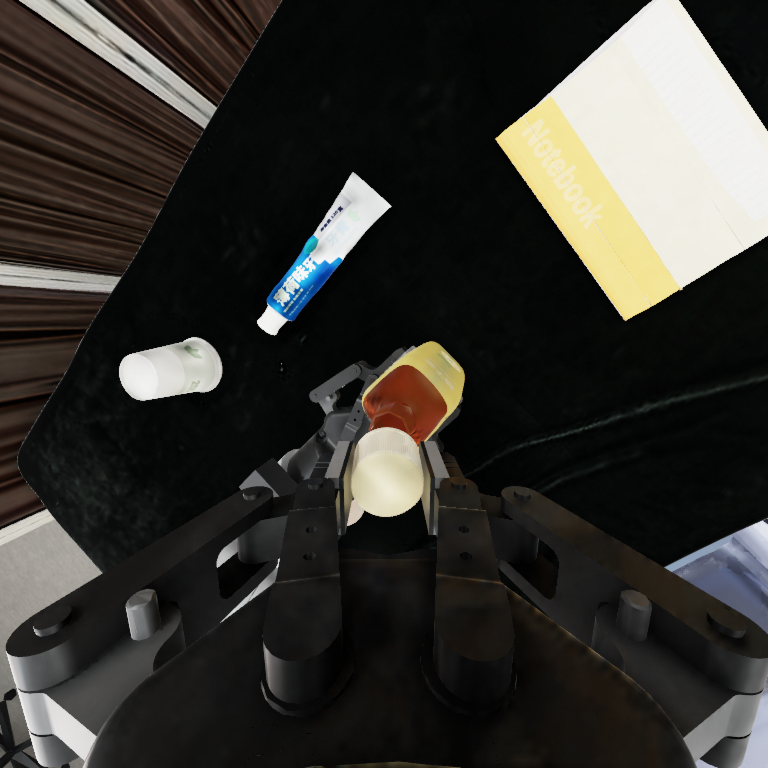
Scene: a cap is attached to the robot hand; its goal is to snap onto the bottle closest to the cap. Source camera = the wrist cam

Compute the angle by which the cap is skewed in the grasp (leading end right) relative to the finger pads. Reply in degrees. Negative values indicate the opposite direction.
0

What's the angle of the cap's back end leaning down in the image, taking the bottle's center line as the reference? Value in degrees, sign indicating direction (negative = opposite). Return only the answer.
3

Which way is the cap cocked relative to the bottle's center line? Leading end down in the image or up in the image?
Up

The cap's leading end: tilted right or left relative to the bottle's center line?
Left

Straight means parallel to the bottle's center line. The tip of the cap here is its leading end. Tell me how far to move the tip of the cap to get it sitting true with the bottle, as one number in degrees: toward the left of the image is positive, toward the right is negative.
-14°
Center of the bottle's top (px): (388, 431)
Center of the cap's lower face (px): (387, 457)
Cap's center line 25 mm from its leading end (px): (387, 485)
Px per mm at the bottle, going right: 1.7
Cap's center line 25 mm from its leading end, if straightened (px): (372, 482)
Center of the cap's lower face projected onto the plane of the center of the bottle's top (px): (403, 431)
